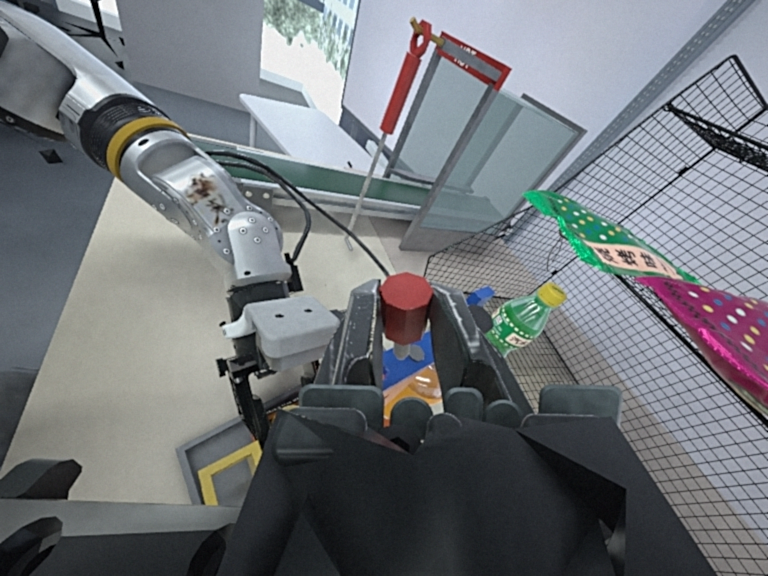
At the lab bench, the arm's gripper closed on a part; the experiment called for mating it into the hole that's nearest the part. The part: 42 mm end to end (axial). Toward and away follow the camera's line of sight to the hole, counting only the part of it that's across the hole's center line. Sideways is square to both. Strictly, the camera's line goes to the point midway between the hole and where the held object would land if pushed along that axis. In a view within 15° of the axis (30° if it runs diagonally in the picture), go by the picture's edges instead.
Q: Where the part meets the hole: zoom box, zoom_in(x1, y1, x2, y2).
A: zoom_in(340, 290, 470, 420)
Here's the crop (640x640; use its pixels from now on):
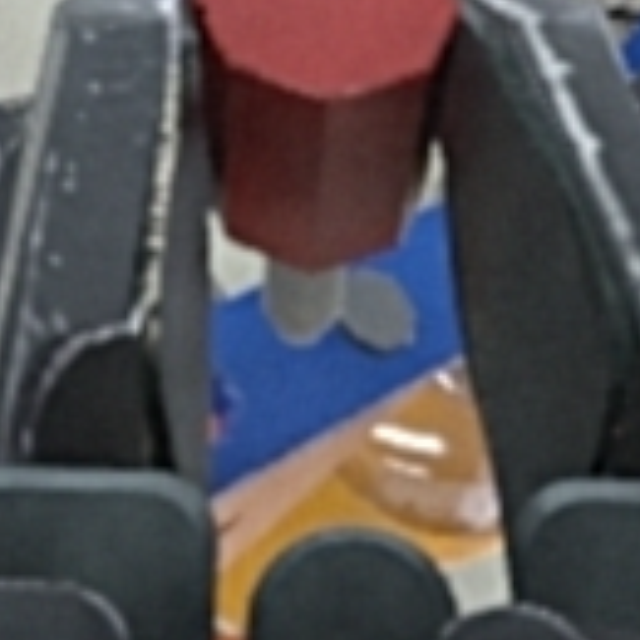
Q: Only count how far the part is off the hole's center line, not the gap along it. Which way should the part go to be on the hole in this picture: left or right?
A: left
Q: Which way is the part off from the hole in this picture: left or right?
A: right
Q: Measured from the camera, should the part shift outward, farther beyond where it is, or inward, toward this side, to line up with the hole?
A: Outward
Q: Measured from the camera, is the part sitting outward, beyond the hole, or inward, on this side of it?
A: Inward
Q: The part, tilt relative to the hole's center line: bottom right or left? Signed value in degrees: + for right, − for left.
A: 19
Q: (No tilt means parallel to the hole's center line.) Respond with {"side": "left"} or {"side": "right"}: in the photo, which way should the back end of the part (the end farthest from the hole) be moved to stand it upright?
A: {"side": "right"}
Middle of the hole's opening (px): (198, 402)
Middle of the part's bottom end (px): (299, 325)
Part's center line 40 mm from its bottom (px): (325, 15)
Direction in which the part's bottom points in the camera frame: [0.00, 0.71, 0.70]
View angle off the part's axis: 31°
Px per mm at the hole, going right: 9.7
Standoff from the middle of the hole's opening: 24.4 mm
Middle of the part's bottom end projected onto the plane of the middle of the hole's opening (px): (199, 436)
